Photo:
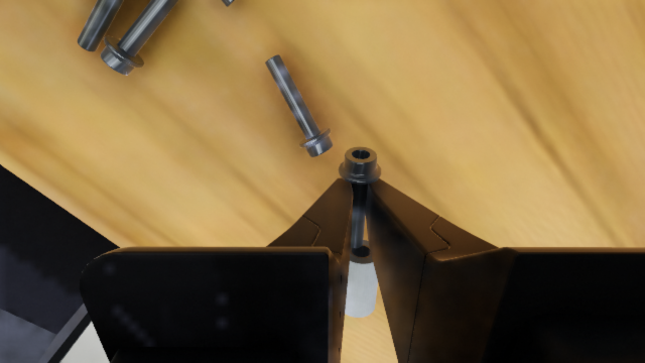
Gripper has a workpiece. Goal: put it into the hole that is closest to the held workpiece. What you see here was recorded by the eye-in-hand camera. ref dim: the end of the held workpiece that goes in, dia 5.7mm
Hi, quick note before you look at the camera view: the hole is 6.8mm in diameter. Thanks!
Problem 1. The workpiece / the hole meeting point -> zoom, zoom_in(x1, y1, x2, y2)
zoom_in(300, 140, 440, 280)
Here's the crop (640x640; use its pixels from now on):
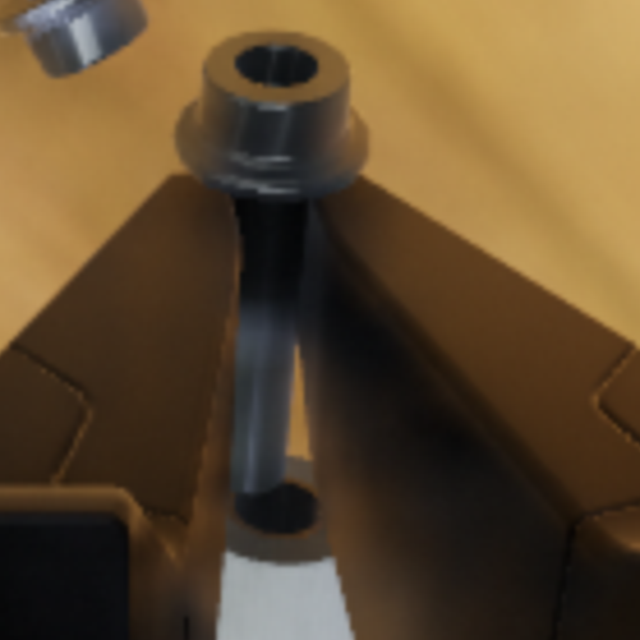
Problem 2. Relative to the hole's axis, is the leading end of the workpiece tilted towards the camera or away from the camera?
Away
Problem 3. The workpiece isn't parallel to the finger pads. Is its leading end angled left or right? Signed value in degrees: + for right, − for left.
0
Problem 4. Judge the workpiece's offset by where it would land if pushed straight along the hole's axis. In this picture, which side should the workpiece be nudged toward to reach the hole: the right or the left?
It should be nudged toward the right.
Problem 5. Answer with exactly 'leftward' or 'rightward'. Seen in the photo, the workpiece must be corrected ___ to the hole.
rightward
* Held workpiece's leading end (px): (248, 470)
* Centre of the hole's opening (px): (277, 506)
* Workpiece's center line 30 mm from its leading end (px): (271, 147)
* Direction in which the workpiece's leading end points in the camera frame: [0.00, 0.82, 0.58]
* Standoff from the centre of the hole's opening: 3.1 mm
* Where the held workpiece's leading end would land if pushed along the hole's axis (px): (246, 502)
